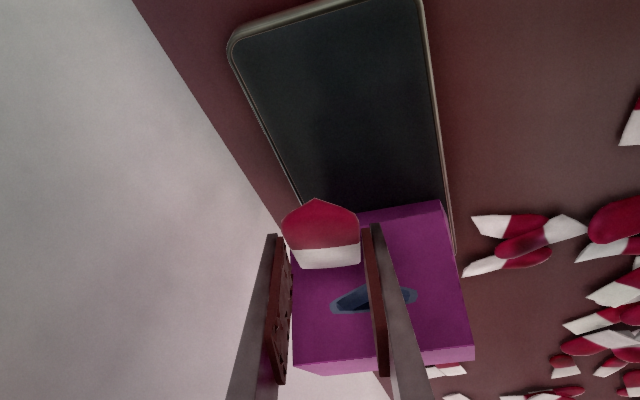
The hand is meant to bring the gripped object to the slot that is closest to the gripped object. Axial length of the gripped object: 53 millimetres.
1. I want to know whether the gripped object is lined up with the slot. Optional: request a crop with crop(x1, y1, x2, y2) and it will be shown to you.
crop(190, 130, 430, 370)
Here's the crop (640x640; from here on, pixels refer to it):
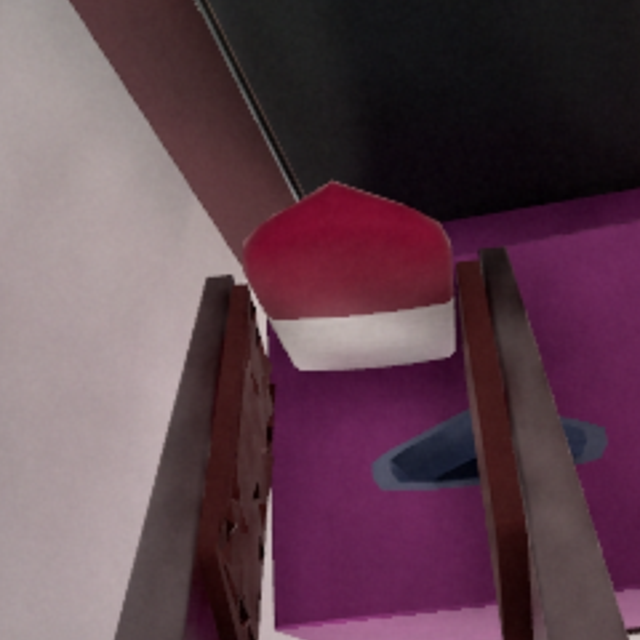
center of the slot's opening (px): (484, 442)
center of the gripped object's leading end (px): (374, 352)
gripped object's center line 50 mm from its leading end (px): (335, 213)
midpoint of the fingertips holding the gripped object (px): (364, 332)
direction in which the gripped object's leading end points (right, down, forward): [0.11, 0.44, 0.89]
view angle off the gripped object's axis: 18°
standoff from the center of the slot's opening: 5.7 mm
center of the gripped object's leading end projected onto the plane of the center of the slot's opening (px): (385, 364)
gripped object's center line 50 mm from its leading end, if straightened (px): (241, 203)
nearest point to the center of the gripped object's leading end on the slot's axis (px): (476, 431)
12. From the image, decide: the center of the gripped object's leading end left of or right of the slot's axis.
left
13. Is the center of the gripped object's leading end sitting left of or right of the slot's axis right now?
left
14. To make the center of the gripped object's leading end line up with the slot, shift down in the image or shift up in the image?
down
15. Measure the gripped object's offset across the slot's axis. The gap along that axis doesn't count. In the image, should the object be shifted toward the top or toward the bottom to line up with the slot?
Toward the bottom
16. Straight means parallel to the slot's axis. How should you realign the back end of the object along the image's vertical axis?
Tilt it up
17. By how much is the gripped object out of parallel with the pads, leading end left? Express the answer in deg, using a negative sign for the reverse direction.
0
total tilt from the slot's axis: 13°
